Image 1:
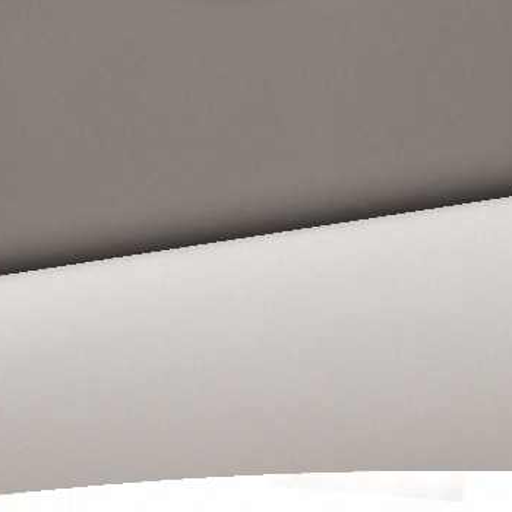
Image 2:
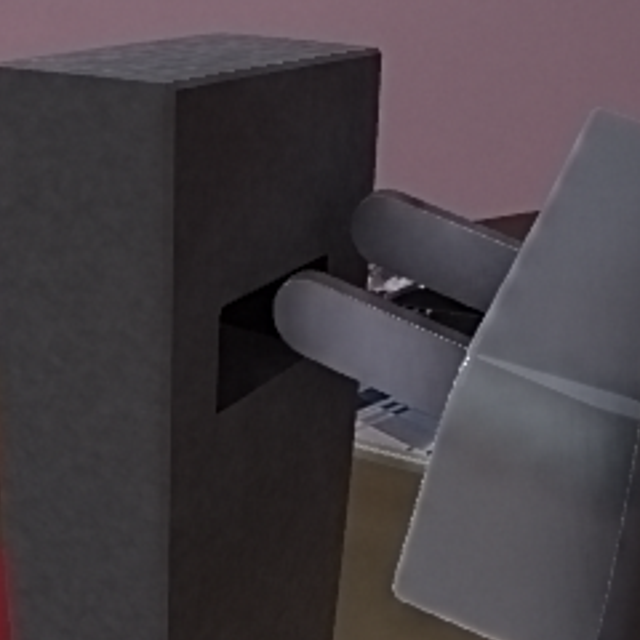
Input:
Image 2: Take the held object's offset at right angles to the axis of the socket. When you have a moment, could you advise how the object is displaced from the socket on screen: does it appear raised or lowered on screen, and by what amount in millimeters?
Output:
Raised, 5.8 mm
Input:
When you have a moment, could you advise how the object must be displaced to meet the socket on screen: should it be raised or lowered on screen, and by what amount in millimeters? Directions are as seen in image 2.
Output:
Lowered, 5.8 mm
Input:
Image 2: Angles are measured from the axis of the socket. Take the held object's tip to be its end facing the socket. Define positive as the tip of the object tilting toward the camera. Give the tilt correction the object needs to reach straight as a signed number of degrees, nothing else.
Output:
-10
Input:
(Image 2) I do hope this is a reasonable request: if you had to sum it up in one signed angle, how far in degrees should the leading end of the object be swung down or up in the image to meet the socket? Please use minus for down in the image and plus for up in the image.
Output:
-7°
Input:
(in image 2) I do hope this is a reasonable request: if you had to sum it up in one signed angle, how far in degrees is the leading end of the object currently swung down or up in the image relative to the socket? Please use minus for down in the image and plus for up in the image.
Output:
+7°
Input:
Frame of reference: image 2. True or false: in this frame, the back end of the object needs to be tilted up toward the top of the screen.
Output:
True
